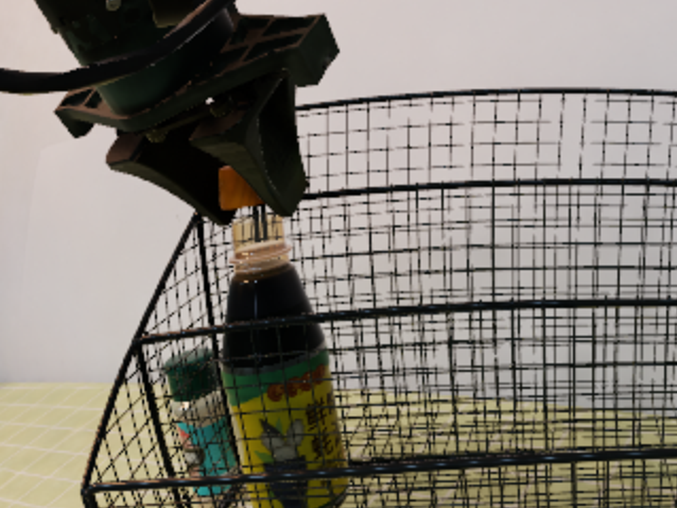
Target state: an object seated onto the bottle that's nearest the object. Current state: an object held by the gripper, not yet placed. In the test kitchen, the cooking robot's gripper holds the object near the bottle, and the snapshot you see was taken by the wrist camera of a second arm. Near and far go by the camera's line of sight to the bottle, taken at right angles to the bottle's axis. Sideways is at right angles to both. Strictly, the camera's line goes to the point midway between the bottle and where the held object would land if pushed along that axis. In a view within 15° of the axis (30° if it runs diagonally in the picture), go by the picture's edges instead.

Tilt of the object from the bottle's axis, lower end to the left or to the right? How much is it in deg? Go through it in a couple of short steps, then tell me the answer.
Lower end at (253, 201)
10 mm back along its center line: (251, 180)
If it were straight, that would be at (251, 179)
The difference has a component of 0.3 px to the left
At about 2.13 px/mm, that's 0.3 / 2.13 = 0.1 mm
Its back end leans asin(0.1 / 10) = 1° that way, so its lower end points to the right
Answer: 1 deg right
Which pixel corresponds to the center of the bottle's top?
(259, 246)
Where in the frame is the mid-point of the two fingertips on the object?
(263, 204)
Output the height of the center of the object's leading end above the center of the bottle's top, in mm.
22.0
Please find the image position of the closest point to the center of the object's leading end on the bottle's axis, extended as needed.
(255, 200)
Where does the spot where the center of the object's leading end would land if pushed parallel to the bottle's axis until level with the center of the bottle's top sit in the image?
(257, 248)
